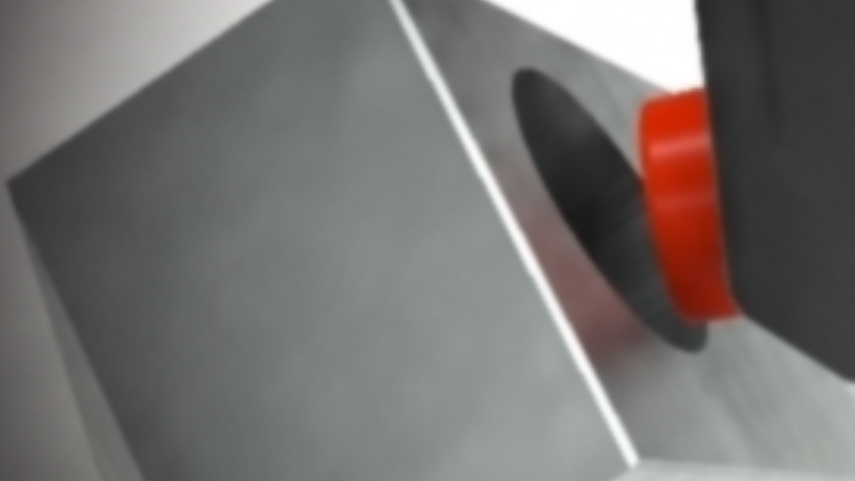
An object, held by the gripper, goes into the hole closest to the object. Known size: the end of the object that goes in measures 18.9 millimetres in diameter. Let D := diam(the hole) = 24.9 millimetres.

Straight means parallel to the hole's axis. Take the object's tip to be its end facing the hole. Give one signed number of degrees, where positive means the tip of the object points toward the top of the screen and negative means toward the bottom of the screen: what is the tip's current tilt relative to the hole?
21
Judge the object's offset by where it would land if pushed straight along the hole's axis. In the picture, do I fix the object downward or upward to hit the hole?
Fix it upward in the picture.
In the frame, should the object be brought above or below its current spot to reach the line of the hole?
Above
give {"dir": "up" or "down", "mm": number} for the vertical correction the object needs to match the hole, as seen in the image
{"dir": "up", "mm": 2.3}
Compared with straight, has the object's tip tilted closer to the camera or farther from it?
Closer to the camera.
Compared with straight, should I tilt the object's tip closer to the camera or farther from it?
Farther from the camera.
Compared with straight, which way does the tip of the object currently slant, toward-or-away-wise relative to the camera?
Toward the camera
